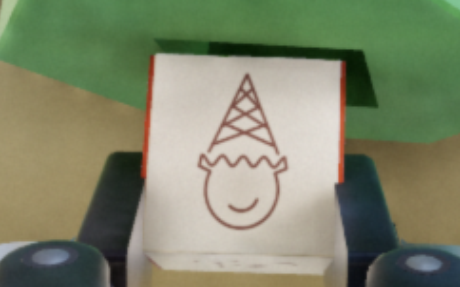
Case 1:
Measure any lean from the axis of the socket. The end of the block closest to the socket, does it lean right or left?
It leans left.

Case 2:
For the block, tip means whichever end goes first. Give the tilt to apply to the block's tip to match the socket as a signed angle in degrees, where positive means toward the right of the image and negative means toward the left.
+4°

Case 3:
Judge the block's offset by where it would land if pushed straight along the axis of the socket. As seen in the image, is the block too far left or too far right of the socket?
Too far left

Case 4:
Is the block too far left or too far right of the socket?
left
